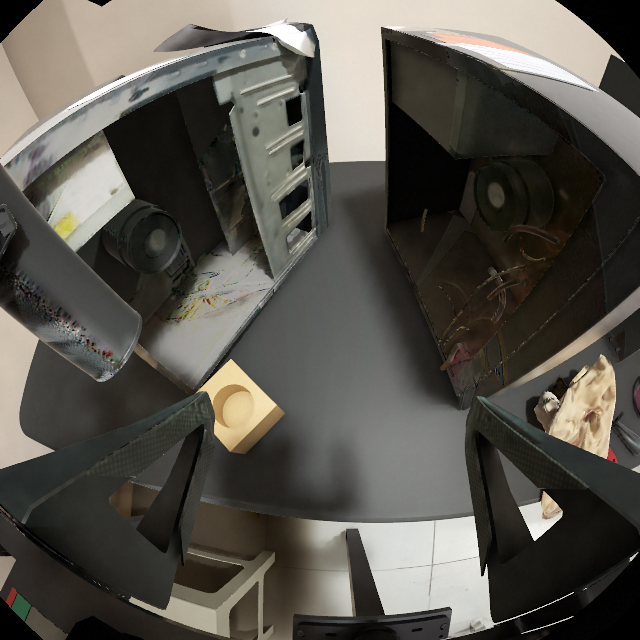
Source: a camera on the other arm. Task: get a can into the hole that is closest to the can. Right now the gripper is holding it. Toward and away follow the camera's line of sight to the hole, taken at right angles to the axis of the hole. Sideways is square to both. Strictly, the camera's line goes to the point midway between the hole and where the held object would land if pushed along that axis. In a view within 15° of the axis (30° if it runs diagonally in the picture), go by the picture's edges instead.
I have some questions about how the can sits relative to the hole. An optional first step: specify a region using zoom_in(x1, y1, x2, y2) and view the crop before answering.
zoom_in(0, 180, 380, 560)
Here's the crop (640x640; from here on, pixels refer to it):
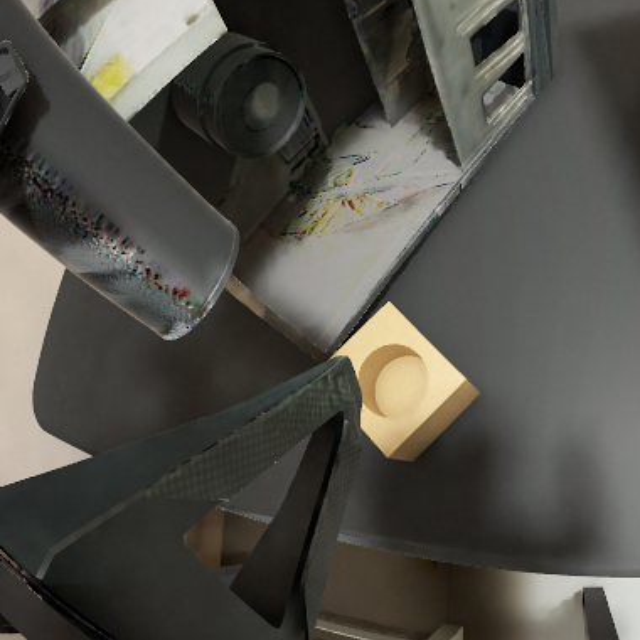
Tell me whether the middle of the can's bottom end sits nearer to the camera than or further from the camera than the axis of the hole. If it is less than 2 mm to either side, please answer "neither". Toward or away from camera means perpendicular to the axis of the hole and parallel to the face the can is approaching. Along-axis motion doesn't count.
Further
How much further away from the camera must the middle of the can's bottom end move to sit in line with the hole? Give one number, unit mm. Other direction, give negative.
-12.4
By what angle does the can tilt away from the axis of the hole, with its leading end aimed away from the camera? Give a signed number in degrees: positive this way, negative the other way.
-17
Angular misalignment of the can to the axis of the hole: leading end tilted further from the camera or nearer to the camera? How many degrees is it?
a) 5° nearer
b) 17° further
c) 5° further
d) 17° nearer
d
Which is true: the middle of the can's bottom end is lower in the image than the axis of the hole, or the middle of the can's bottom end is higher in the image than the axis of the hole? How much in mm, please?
Lower, 11.2 mm
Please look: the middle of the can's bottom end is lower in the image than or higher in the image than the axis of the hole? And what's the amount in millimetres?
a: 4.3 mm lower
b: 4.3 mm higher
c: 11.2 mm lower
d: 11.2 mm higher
c
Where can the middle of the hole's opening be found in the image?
(391, 380)
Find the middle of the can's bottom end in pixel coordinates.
(195, 279)
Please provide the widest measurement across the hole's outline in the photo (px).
75 px
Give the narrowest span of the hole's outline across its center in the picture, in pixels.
69 px
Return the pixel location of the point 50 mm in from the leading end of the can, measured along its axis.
(99, 202)
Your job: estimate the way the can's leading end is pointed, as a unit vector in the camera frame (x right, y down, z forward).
[0.32, 0.56, 0.76]
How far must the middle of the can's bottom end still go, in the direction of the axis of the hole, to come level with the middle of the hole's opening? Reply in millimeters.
Hard to tell at this size: about 179 to 215 mm. A closer look would help.
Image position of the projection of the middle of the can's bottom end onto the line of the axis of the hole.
(228, 267)
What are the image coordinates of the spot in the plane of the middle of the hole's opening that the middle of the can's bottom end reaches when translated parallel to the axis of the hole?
(370, 386)
